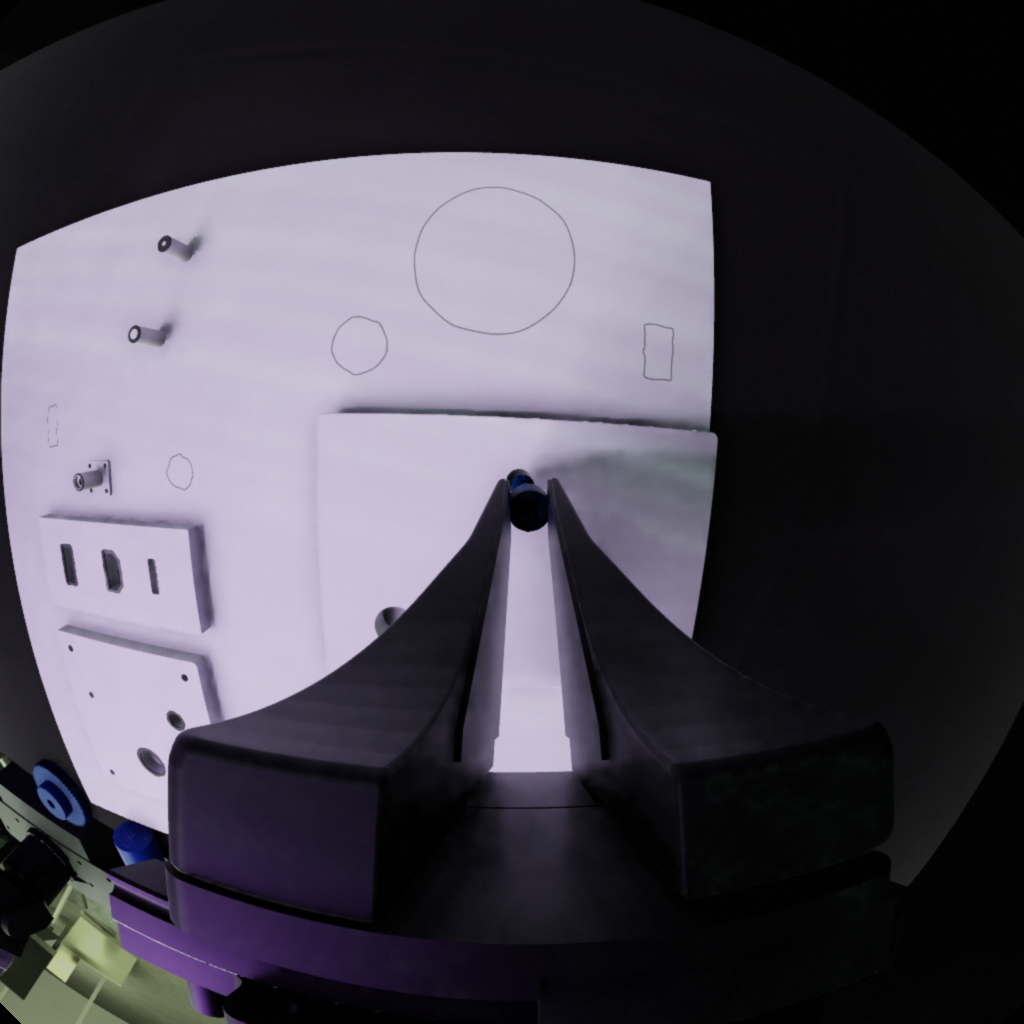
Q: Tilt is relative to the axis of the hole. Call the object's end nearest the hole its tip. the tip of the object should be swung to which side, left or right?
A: right
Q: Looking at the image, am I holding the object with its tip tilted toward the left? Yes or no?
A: Yes
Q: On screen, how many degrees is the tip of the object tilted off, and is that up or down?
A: 7.8°, up
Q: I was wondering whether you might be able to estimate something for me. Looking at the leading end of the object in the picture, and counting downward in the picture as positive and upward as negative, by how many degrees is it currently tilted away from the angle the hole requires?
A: -7.8°
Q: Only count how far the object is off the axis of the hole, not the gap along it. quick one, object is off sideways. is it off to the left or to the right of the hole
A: to the right
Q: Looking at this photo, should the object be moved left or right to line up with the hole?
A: It should be moved left.
